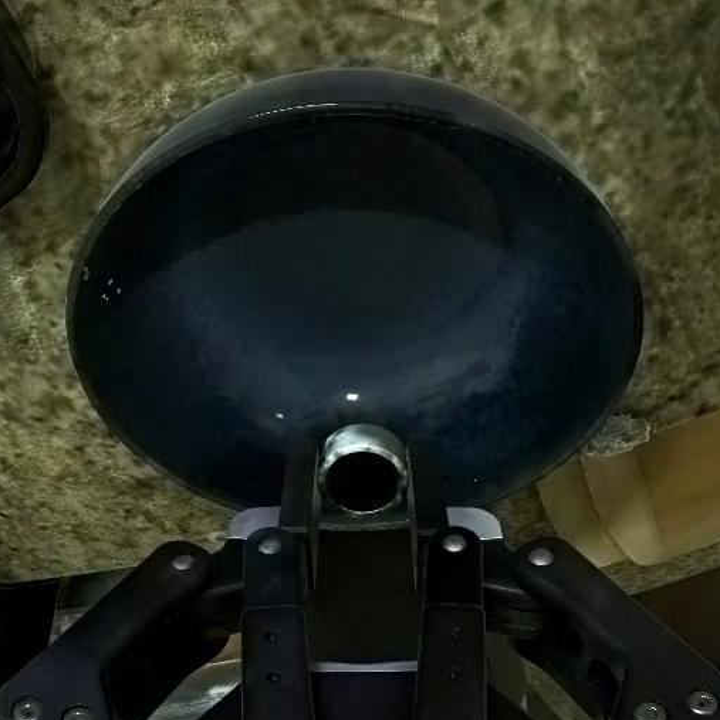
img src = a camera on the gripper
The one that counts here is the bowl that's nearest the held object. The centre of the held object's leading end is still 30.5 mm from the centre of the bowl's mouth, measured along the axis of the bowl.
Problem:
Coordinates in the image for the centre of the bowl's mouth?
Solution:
(354, 378)

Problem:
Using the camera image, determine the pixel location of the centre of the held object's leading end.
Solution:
(363, 460)

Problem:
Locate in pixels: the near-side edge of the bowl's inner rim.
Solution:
(353, 114)

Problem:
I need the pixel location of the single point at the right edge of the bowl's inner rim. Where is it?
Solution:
(628, 371)

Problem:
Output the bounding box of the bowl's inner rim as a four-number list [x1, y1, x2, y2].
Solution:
[72, 115, 636, 528]

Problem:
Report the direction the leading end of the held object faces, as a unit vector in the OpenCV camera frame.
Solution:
[-0.02, -0.28, 0.96]

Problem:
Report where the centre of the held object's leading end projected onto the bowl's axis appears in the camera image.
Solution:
(354, 459)

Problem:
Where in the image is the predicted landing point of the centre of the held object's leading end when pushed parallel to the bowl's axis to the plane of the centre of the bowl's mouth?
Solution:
(362, 379)

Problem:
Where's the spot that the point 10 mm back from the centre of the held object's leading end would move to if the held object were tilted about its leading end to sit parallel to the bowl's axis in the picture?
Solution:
(363, 490)

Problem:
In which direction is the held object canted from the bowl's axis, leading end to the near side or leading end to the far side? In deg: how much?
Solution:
20 degrees to the far side

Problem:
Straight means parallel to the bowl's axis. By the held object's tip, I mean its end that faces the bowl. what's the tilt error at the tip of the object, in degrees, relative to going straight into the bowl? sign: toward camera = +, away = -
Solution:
-20°

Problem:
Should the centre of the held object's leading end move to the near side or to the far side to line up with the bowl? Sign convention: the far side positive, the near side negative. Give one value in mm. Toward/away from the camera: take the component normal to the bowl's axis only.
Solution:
-0.7

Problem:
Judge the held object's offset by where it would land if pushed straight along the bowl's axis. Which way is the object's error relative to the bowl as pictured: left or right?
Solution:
Right

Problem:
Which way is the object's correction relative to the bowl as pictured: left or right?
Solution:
Left
